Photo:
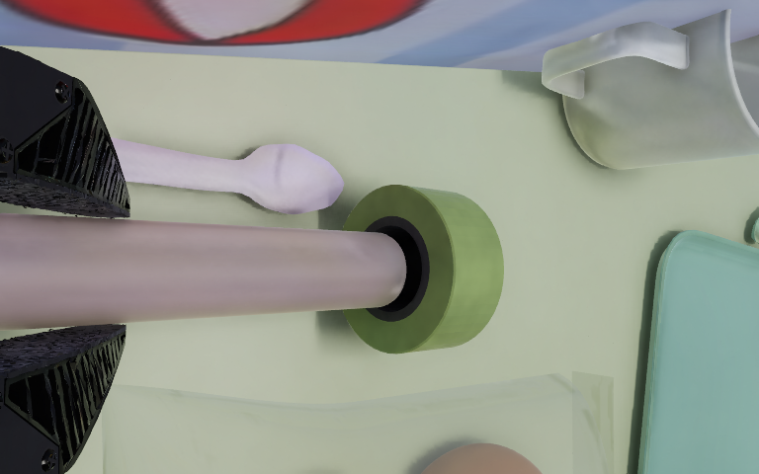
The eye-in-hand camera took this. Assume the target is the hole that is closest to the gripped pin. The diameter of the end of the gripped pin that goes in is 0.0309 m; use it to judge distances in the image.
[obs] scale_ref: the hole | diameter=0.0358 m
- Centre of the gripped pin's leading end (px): [381, 269]
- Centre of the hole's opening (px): [388, 268]
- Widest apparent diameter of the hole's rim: 86 px
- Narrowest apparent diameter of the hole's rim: 63 px
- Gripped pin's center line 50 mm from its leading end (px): [282, 270]
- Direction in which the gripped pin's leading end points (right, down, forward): [0.70, 0.03, 0.72]
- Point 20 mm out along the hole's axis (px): [352, 268]
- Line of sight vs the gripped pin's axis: 44 degrees
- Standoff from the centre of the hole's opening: 1 mm
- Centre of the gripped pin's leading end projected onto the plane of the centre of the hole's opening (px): [383, 269]
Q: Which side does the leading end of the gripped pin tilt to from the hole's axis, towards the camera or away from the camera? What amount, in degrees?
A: Away, 1 degree
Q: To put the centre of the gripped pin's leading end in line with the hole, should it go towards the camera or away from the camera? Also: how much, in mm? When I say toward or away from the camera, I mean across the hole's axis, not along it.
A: Towards, 3 mm
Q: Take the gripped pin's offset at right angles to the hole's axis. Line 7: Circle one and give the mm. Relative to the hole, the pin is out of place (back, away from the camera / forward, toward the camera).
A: Back, away from the camera, 3 mm
